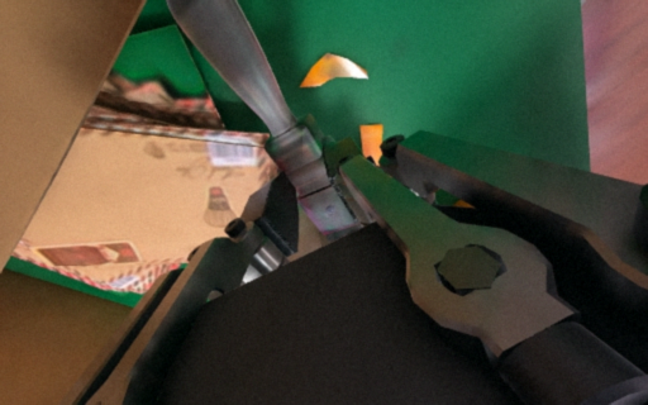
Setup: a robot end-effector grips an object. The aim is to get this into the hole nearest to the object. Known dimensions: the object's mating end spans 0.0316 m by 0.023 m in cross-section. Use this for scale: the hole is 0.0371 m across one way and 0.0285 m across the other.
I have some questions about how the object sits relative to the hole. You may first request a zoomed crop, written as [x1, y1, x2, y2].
[120, 30, 370, 280]
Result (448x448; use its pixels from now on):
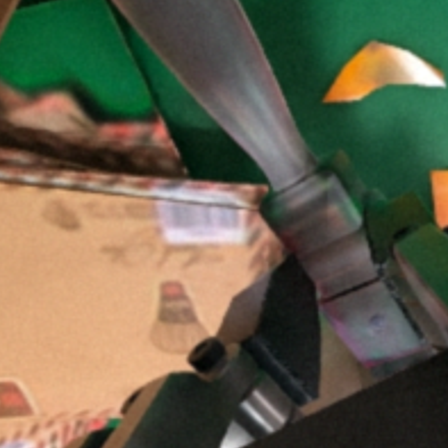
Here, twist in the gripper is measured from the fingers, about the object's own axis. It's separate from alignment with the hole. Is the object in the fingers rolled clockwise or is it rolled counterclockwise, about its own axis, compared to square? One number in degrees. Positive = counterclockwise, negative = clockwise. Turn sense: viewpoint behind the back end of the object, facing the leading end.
-13
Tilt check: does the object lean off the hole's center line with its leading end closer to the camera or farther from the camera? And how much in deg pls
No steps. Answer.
closer, 3°
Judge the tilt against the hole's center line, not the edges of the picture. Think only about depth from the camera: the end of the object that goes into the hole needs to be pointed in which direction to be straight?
Away from the camera
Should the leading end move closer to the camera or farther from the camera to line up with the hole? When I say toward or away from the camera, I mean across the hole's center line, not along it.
farther
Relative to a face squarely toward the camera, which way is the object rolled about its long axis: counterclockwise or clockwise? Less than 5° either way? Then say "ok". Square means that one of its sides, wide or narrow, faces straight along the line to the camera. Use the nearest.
clockwise
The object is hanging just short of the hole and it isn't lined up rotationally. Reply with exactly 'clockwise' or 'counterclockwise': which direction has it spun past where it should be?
clockwise
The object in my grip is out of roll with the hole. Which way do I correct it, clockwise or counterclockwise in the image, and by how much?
Counterclockwise, by 15°.
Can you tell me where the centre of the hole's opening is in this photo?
[410, 331]
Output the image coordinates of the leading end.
[405, 335]
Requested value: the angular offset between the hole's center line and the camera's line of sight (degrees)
50°
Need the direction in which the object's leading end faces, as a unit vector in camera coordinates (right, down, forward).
[0.50, 0.71, 0.50]
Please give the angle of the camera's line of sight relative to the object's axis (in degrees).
53°
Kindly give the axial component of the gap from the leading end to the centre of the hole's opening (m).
0.0016 m
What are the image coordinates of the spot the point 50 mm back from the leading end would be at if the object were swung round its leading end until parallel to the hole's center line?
[331, 227]
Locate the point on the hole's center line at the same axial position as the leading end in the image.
[408, 328]
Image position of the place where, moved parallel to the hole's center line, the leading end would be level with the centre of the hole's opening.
[407, 338]
